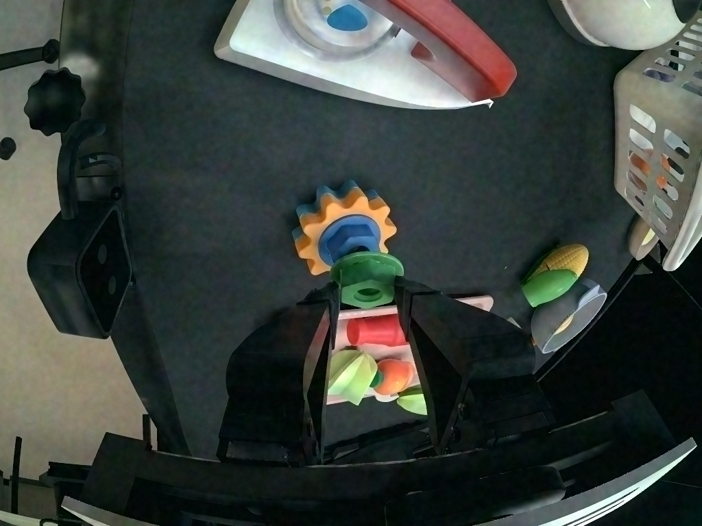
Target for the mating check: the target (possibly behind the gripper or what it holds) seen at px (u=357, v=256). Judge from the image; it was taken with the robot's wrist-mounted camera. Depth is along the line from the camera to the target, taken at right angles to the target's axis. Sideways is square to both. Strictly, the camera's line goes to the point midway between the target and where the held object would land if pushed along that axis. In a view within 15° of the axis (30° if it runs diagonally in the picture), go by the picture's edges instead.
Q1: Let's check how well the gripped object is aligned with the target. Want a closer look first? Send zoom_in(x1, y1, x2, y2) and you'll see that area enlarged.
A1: zoom_in(290, 220, 420, 350)
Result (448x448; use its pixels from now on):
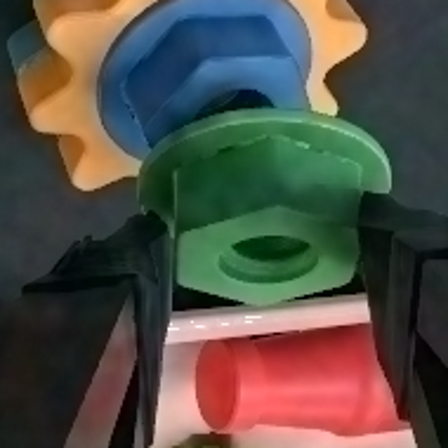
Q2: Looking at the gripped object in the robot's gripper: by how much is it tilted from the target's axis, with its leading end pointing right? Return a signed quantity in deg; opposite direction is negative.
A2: 21
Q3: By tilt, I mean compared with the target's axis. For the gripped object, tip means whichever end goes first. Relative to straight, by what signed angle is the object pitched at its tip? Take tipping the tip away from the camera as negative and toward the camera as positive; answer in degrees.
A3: +6°
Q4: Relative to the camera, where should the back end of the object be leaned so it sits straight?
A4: Toward the camera
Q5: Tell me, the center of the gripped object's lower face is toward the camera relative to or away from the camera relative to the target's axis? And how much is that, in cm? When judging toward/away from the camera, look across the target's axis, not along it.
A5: toward, 0.03 cm
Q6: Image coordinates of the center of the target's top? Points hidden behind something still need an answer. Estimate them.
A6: (232, 126)
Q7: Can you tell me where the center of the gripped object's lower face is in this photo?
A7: (263, 180)
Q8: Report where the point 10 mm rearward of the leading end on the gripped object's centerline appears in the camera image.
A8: (267, 244)
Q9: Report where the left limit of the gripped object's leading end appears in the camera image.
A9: (145, 203)
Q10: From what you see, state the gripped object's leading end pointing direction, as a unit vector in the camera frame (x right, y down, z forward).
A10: [-0.02, -0.82, 0.56]
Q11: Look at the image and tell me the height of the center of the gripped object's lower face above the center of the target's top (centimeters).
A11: 1.21 cm
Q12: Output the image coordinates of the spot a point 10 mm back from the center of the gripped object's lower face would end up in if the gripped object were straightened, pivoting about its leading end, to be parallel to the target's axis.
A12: (291, 231)
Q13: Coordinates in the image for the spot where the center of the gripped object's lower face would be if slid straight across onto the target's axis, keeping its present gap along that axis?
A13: (263, 182)
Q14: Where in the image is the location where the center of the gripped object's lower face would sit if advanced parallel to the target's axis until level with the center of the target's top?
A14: (233, 124)
